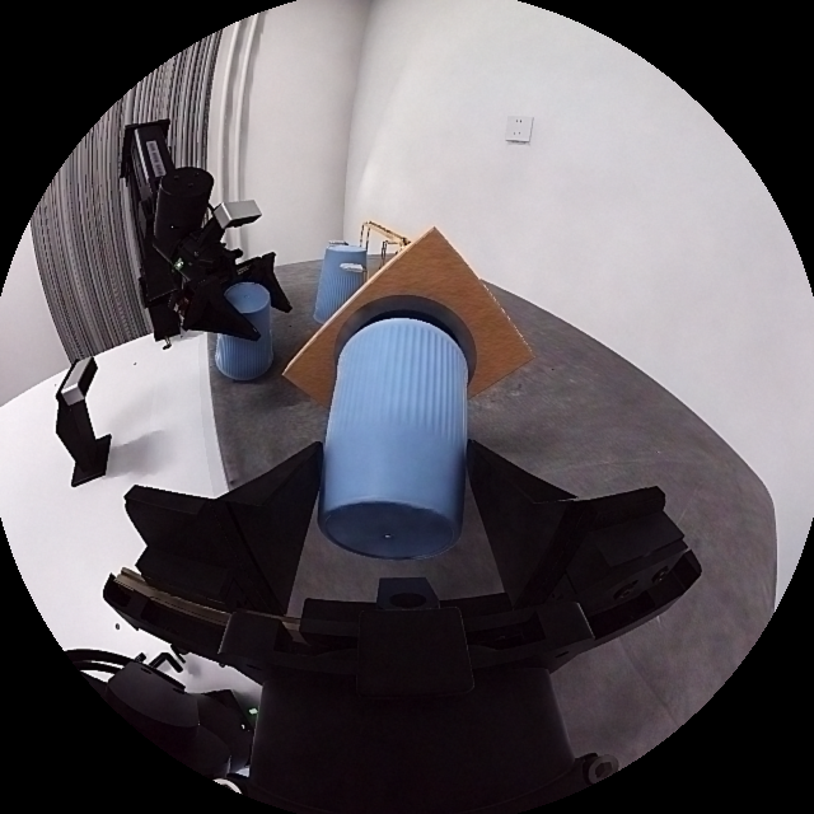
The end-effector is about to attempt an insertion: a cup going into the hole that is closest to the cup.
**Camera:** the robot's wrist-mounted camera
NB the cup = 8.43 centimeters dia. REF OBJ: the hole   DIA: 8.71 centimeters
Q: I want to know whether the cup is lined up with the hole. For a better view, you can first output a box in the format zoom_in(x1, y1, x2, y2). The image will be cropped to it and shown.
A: zoom_in(210, 190, 620, 600)
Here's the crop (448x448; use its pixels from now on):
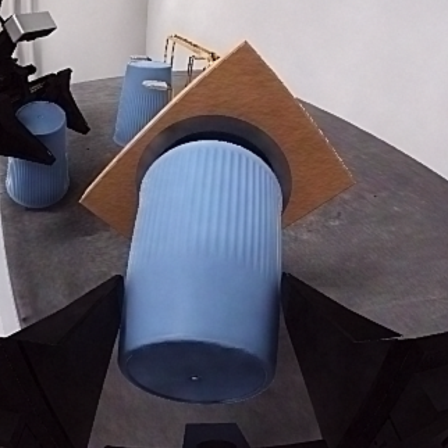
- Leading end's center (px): [210, 205]
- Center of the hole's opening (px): [213, 189]
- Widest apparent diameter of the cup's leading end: 142 px
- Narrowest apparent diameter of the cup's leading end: 117 px
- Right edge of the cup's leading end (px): [280, 212]
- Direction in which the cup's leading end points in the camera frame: [0.04, -0.64, 0.76]
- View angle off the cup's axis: 35°
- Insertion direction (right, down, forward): [0.04, -0.65, 0.76]
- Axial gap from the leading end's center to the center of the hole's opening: 32.7 mm
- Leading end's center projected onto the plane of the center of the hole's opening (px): [212, 178]

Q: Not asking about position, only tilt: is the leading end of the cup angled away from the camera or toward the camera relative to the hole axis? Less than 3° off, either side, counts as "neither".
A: neither

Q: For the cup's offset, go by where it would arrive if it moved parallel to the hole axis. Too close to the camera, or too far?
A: Too close.

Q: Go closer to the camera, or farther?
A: Farther.

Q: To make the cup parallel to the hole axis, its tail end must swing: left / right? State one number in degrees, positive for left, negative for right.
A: 0

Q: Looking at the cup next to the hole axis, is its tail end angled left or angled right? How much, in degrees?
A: 0°
